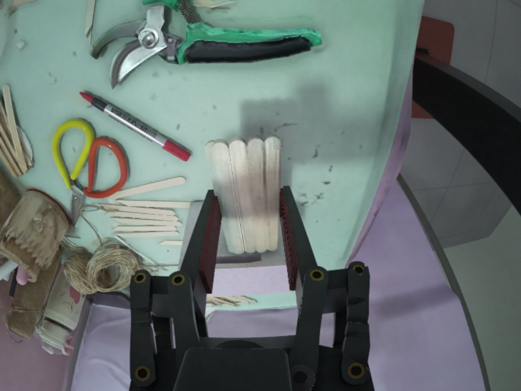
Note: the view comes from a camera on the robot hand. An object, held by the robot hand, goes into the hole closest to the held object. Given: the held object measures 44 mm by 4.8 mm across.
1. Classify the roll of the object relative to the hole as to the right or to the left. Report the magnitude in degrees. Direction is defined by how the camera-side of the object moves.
2 degrees right

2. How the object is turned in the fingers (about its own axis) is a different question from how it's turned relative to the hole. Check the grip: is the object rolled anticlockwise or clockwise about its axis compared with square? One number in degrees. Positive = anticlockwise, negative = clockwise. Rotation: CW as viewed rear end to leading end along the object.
+3

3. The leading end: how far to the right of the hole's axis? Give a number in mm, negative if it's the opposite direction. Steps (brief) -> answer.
Leading end at (254, 251), hole at (234, 259)
Gap along the axis ≈ 1.5 mm
Pushed straight in, it lands at (254, 252)
Its miss has a component of 20.7 px to the right
Scale that way ≈ 1.12 px/mm
Offset = 20.7 / 1.12 = 18.5 mm
Answer: +18.5

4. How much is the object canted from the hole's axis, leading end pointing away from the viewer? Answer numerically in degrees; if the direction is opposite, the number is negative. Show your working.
If it were straight, the object would be seen about 34° from end-on
It's seen about 33° from end-on
Its rear end leans 34 - 33 = 1° toward the viewer, so its leading end points away from the viewer
Answer: +1

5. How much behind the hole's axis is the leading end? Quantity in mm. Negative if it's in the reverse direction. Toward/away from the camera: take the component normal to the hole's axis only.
+4.4

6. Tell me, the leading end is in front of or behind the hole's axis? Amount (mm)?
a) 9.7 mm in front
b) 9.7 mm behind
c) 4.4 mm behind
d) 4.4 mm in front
c

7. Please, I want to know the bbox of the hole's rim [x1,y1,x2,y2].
[208, 254, 261, 263]

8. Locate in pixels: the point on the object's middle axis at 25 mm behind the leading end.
(252, 234)

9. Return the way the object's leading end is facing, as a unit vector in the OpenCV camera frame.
[0.04, 0.71, 0.70]

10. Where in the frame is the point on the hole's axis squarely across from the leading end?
(234, 258)

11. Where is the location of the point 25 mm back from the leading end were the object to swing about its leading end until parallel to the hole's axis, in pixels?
(252, 234)

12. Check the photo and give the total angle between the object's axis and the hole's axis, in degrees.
1
